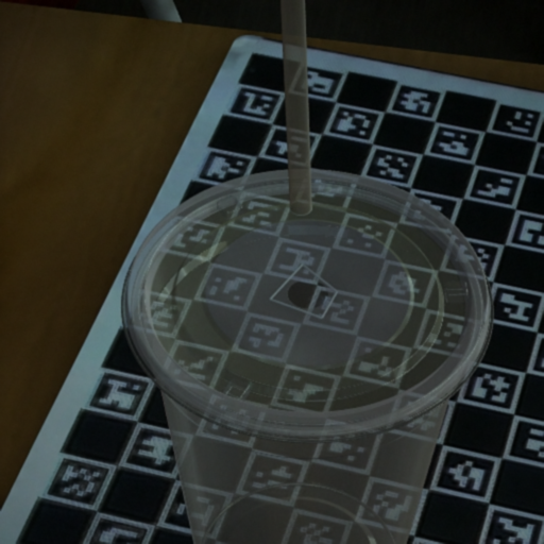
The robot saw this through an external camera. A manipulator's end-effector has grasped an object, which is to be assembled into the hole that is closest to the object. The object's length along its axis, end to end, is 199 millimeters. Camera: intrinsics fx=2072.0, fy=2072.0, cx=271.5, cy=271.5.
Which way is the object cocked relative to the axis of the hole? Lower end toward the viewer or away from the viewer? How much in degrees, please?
2 degrees away
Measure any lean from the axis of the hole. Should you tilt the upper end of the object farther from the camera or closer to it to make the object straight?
farther
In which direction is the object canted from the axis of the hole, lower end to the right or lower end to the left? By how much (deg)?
4 degrees right
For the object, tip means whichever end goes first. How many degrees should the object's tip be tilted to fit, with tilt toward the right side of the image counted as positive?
-4°
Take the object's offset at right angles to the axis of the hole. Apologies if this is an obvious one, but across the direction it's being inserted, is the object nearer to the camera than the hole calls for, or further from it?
nearer
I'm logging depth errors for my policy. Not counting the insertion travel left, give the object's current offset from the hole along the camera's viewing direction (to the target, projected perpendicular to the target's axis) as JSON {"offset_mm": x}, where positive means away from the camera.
{"offset_mm": -0.9}
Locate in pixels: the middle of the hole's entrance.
(303, 290)
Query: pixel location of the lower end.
(301, 207)
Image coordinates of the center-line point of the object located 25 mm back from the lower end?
(298, 138)
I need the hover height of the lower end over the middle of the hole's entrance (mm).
31.6
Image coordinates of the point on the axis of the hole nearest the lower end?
(307, 206)
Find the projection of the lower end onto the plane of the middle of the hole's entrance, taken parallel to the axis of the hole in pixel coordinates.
(296, 292)
